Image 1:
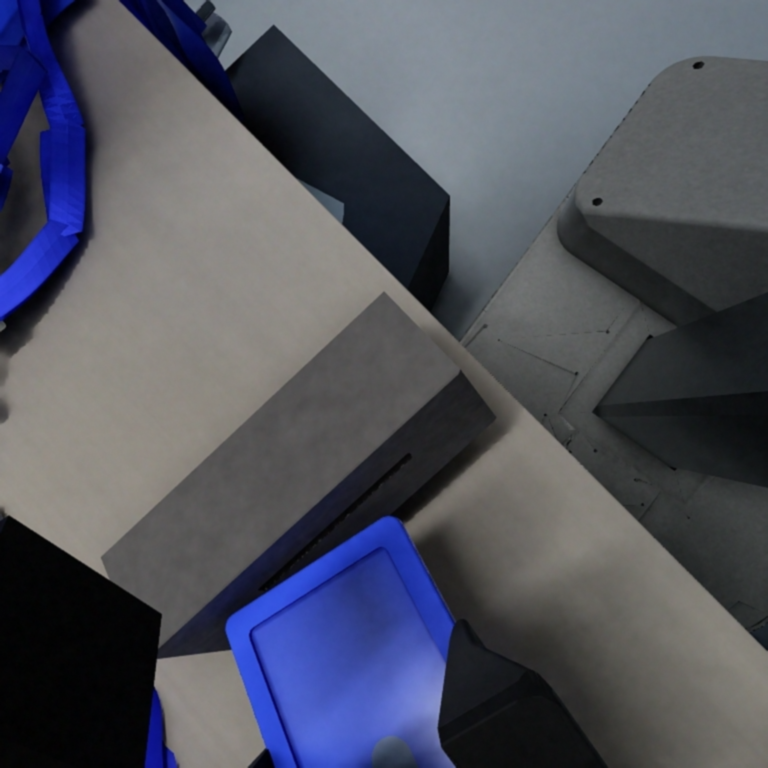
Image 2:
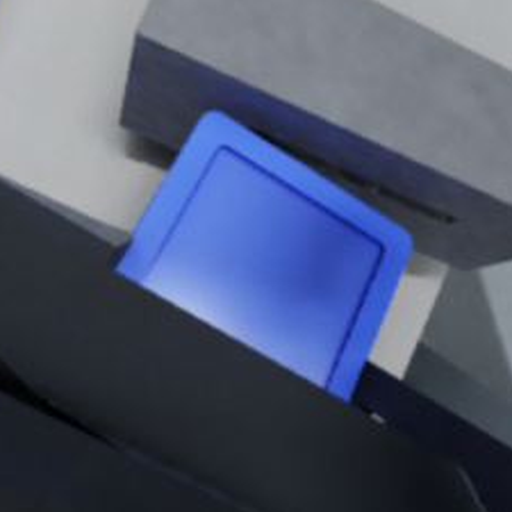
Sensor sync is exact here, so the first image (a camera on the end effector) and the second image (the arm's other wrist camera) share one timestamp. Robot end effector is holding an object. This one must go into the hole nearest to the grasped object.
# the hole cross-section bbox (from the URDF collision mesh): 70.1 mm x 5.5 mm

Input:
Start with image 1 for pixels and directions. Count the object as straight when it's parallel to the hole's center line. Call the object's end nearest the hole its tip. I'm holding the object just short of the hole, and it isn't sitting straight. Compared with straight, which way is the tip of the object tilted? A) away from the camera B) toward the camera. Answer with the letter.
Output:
B
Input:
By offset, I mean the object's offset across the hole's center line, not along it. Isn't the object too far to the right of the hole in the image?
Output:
No
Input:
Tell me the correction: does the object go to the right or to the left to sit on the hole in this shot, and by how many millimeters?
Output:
To the right, 15.2 millimeters
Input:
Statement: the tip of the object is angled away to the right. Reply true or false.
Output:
true
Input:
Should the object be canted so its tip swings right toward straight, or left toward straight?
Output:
Left
